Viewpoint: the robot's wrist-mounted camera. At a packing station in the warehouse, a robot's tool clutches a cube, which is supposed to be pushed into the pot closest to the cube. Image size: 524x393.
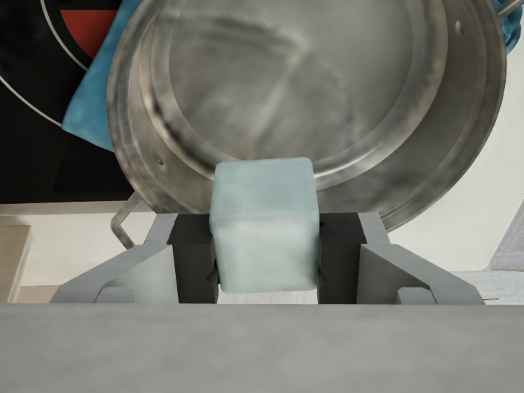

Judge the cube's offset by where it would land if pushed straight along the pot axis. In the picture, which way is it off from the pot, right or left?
left
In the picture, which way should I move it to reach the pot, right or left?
right
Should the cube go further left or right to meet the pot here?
right
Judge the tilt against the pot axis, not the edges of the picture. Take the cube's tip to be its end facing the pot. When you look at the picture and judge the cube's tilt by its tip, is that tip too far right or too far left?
The tip is too far right.
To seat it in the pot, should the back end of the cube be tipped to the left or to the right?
right
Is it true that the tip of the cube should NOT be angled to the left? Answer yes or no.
no
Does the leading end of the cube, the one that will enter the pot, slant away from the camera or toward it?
away
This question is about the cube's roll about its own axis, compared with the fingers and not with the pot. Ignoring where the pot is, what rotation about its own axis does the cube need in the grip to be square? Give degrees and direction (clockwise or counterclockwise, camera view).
3° clockwise
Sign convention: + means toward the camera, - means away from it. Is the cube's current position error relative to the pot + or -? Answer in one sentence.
The error is -.
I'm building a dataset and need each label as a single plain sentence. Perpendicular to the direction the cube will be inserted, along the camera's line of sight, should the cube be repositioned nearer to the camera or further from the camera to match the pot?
It should be repositioned nearer to the camera.
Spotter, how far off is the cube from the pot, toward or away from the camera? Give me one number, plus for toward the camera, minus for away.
-12 mm
